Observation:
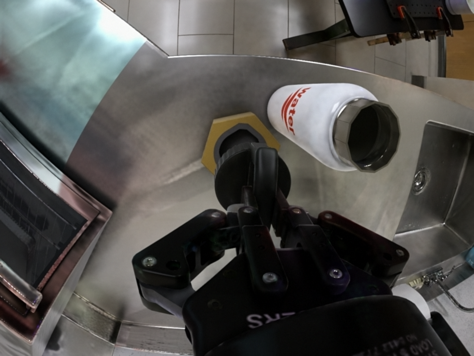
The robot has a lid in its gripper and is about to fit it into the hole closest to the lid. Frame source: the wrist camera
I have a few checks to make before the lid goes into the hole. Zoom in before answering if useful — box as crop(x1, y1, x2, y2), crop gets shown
crop(160, 40, 360, 240)
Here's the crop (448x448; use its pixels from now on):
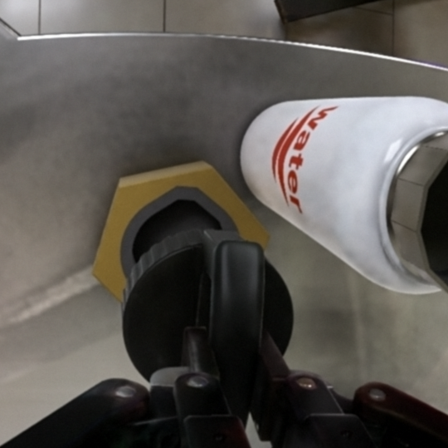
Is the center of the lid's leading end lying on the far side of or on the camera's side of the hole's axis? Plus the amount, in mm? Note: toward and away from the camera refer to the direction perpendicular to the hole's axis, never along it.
camera's side, 17.2 mm
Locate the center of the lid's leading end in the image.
(202, 307)
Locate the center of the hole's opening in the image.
(181, 254)
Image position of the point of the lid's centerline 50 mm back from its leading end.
(223, 362)
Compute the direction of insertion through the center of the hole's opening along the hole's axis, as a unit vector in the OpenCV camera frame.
[-0.08, -0.37, 0.93]
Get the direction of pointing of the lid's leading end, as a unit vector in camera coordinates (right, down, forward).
[-0.09, -0.37, 0.93]
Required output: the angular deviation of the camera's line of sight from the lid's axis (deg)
23 degrees
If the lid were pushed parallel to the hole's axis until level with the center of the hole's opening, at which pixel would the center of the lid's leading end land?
(174, 231)
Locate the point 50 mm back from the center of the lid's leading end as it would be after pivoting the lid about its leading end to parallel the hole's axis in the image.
(222, 362)
